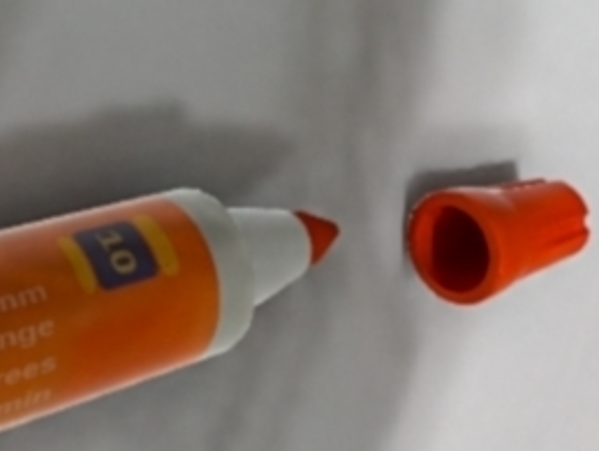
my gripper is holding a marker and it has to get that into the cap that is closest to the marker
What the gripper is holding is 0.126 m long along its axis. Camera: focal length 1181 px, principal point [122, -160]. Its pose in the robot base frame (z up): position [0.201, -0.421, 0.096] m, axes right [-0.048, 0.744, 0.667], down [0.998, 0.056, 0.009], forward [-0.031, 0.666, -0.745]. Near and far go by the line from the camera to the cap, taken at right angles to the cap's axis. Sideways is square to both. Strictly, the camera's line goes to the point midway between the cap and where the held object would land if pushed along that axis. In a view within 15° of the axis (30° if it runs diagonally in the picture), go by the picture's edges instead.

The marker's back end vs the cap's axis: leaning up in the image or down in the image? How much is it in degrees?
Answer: Down, 1°

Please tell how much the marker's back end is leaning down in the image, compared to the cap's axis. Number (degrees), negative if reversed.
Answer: +1

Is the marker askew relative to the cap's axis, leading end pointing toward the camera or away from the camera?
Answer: Toward

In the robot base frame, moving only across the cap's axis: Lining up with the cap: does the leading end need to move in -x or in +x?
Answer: +x

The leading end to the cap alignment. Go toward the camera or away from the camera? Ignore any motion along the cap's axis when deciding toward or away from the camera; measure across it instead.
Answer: Away

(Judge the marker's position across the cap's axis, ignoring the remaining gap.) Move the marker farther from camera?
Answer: Yes

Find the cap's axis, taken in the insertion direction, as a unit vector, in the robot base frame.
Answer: [0.00, 1.00, 0.00]

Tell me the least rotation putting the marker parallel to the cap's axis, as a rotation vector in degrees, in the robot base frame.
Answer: [-2, 0, -2]

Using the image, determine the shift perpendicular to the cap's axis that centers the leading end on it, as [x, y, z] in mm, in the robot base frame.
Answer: [7.6, 0.0, -2.2]

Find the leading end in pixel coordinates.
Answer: [336, 228]

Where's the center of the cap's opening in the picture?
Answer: [451, 248]

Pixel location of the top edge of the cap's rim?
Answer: [436, 206]

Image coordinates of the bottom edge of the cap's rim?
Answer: [466, 292]

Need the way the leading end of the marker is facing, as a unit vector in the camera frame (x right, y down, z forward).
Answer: [0.77, 0.02, 0.64]

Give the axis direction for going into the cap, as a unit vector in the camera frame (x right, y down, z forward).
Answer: [0.75, 0.06, 0.66]

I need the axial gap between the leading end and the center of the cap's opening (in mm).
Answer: 28 mm

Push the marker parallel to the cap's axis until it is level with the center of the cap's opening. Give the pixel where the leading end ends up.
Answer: [468, 194]
